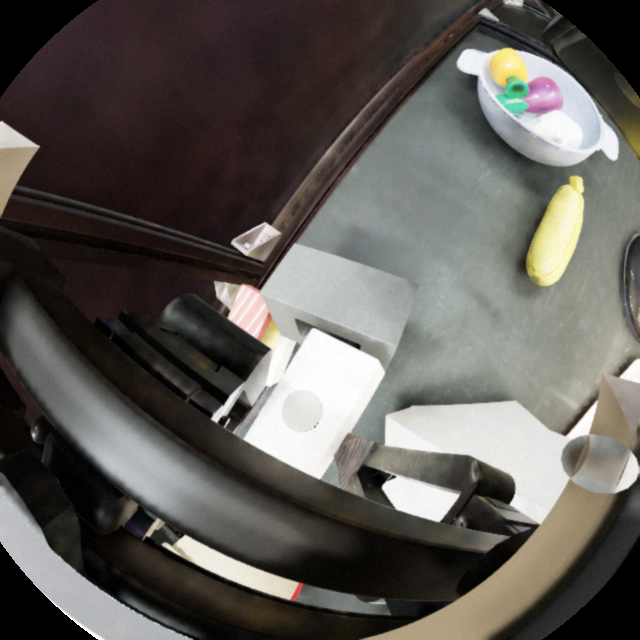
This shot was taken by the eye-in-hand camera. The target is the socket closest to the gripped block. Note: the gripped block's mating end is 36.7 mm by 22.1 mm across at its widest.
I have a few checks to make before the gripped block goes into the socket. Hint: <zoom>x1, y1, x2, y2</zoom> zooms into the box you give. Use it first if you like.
<zoom>230, 300, 480, 550</zoom>
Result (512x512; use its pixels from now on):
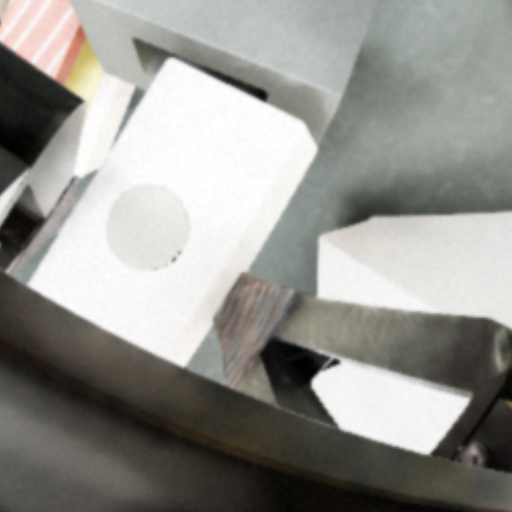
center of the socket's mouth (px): (199, 82)
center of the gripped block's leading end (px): (245, 101)
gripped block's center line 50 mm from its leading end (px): (134, 284)
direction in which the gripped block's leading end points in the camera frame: [0.52, -0.83, 0.20]
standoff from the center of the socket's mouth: 5.7 mm
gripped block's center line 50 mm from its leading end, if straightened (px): (147, 299)
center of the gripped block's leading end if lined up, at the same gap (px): (190, 100)
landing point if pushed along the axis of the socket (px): (255, 81)

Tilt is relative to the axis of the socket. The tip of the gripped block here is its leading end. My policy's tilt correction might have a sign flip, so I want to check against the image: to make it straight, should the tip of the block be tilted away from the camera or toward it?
The tip should be tilted away from the camera.

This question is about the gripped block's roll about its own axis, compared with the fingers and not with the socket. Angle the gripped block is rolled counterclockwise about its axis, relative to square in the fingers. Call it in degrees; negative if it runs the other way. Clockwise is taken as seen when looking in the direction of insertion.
33.9

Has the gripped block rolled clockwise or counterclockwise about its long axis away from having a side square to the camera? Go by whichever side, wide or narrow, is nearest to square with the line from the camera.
counterclockwise

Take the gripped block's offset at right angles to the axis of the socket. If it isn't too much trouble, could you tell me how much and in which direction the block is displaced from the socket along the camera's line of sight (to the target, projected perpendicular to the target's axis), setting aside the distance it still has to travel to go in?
17.4 mm toward the camera

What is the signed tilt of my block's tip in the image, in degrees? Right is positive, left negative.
4.3°

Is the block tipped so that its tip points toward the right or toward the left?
Its tip points toward the right.

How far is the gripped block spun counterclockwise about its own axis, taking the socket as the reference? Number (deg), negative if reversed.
12.6
